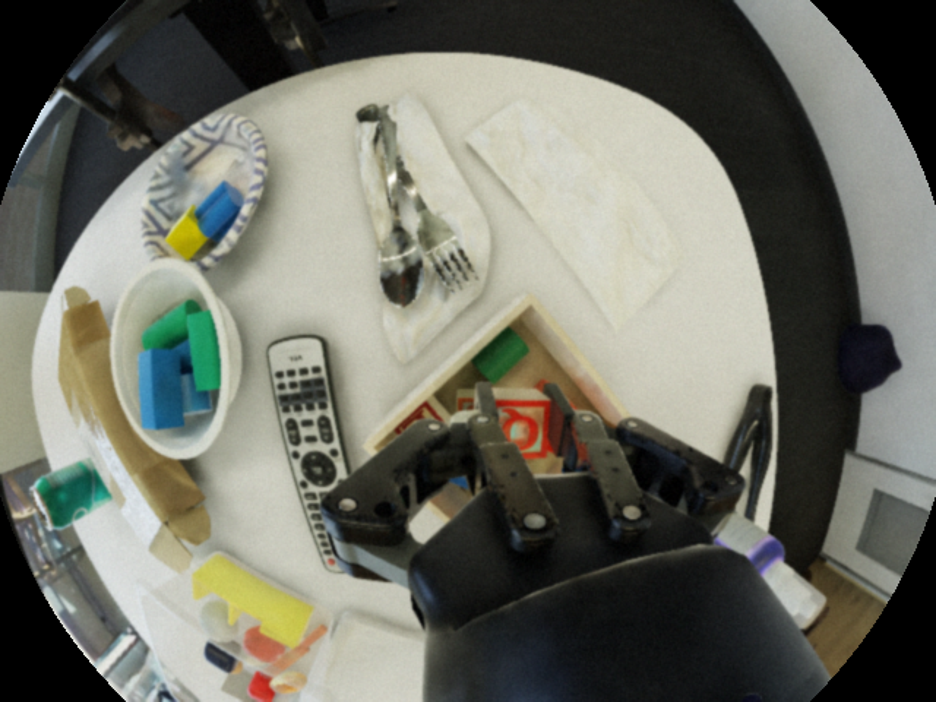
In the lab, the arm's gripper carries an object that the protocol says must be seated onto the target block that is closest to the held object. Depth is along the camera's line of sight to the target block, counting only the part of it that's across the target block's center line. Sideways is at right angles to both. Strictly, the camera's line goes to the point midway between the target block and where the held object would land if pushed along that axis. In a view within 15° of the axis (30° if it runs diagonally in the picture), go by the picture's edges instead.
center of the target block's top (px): [479, 419]
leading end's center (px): [509, 414]
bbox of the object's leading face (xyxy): [481, 387, 537, 440]
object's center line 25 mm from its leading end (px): [518, 427]
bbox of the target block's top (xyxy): [456, 396, 503, 440]
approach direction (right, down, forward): [-0.05, -0.07, 1.00]
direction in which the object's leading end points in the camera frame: [-0.05, -0.07, 1.00]
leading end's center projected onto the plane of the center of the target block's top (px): [500, 401]
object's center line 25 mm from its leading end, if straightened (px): [517, 427]

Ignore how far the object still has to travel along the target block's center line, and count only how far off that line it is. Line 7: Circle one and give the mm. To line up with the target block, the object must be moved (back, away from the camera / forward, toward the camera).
Back, away from the camera, 5 mm

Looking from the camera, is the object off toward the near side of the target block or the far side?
Near side

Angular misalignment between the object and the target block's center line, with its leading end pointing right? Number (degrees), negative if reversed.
0

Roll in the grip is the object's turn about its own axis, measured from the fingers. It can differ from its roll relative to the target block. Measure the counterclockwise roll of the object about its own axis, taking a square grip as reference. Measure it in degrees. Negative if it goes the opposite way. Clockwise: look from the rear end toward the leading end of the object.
0
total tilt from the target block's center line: 0°
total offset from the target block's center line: 18 mm
